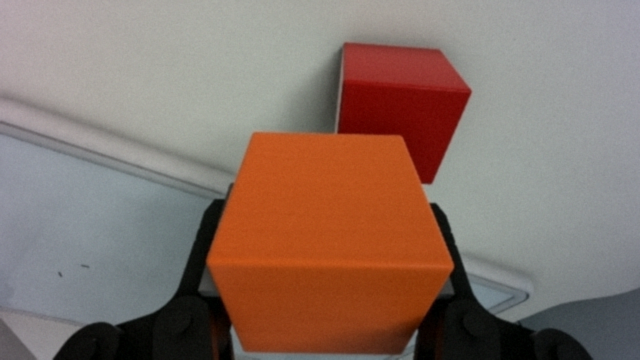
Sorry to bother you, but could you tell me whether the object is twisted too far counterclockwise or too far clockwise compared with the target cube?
Counterclockwise

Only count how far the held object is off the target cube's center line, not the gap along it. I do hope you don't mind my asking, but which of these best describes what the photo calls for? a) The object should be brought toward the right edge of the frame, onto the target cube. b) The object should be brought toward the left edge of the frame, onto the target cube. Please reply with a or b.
a

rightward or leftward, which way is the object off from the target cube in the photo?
leftward

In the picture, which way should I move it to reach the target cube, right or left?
right

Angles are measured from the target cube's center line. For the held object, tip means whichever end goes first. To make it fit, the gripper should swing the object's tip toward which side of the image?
Right

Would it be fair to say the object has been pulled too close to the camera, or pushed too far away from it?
pushed

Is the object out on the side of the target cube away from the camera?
Yes

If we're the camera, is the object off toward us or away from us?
away from us
